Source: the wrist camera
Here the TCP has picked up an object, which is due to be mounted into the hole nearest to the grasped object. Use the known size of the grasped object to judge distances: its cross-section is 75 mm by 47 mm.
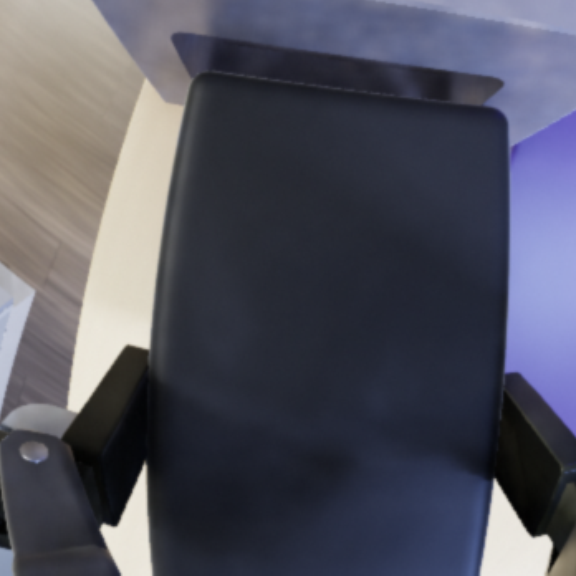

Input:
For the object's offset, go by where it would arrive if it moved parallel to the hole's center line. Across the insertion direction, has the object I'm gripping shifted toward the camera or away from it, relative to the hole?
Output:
It has shifted away from the camera.
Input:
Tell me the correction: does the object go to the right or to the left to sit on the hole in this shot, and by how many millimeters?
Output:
To the left, 4 millimeters
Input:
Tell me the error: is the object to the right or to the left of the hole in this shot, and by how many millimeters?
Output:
To the right, 4 millimeters
